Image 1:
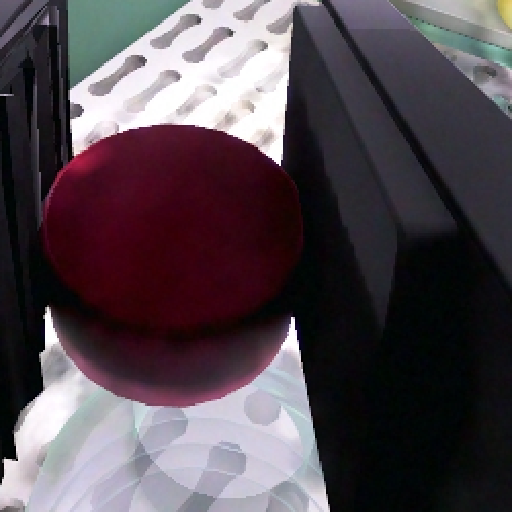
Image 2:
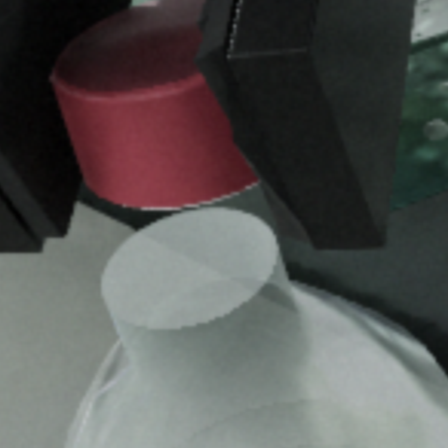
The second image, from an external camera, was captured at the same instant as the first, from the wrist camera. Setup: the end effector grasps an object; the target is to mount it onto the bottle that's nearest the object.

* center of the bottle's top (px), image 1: [225, 404]
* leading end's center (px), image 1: [172, 295]
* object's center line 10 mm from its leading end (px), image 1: [173, 238]
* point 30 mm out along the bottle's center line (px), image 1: [246, 236]
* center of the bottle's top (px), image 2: [187, 264]
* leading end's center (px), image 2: [195, 150]
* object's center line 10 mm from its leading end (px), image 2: [172, 70]
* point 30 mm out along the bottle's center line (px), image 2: [111, 58]
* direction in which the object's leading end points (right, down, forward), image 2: [0.31, 0.86, 0.41]
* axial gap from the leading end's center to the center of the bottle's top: 18.3 mm
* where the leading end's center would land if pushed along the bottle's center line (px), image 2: [237, 274]
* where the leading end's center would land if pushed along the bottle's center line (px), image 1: [169, 389]
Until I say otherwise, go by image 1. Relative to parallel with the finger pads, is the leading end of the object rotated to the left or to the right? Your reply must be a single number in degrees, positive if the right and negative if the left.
0
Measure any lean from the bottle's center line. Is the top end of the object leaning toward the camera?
Yes
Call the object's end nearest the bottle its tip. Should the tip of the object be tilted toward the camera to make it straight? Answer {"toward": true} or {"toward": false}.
{"toward": true}
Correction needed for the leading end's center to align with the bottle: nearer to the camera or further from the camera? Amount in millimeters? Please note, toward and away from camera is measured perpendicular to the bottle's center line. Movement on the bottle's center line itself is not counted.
1.4 mm nearer
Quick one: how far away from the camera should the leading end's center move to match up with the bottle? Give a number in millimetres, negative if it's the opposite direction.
-1.4
